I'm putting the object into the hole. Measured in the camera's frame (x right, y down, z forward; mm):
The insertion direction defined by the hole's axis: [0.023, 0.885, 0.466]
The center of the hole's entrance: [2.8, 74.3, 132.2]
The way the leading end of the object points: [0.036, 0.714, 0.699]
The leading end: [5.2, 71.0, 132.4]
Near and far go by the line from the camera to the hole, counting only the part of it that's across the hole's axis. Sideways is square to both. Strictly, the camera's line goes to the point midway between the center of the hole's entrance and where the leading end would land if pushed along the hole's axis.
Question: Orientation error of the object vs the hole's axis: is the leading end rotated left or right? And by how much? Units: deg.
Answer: right, 1°
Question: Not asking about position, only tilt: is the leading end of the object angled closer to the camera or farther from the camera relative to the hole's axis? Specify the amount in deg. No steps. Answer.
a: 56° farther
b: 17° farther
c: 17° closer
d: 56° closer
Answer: b
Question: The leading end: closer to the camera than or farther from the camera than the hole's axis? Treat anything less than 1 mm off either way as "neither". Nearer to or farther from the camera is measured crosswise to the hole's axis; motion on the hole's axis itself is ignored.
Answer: farther
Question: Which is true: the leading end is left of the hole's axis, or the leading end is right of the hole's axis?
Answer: right
